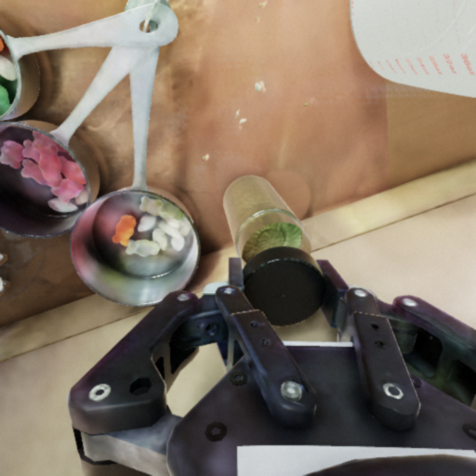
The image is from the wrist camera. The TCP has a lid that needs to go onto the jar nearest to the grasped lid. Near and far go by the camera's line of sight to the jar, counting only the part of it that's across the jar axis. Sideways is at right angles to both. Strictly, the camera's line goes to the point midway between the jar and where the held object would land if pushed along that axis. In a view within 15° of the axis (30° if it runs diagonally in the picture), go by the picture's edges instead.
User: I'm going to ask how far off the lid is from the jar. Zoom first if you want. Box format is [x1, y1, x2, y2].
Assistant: [170, 170, 350, 350]
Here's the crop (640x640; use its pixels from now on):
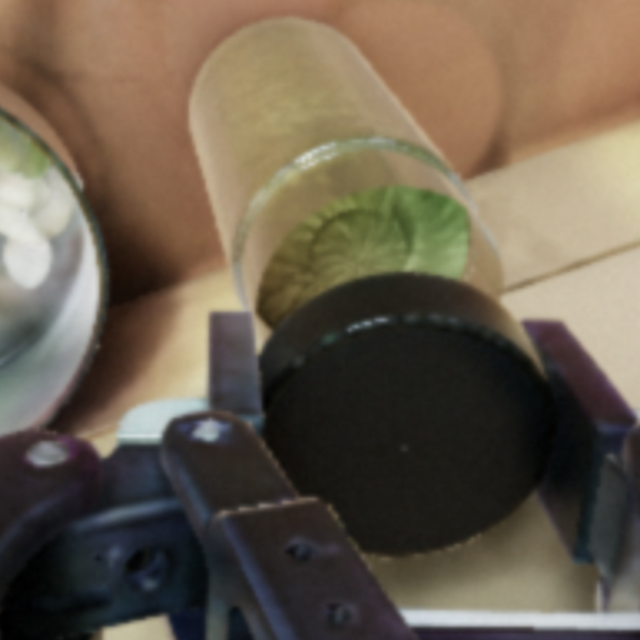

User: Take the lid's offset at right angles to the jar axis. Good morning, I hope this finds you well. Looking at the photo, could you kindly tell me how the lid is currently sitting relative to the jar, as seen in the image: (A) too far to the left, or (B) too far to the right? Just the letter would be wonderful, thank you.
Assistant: A

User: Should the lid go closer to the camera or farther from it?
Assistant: Closer

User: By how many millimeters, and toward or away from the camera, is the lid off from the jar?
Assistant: 11.0 mm away from the camera.

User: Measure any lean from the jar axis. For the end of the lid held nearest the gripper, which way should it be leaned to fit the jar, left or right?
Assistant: right

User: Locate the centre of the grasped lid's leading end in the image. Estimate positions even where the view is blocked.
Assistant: (392, 395)

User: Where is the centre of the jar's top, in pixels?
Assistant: (360, 262)

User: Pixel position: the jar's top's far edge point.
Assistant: (398, 343)

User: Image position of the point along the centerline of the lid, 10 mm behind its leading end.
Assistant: (402, 437)

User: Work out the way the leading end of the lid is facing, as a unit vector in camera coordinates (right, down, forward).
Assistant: [-0.02, -0.48, 0.88]

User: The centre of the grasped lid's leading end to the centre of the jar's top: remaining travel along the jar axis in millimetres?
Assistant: 21.4 mm

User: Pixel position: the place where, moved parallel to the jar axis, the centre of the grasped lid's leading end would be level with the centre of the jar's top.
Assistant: (358, 322)

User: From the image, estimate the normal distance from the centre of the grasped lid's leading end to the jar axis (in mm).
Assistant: 12.0 mm
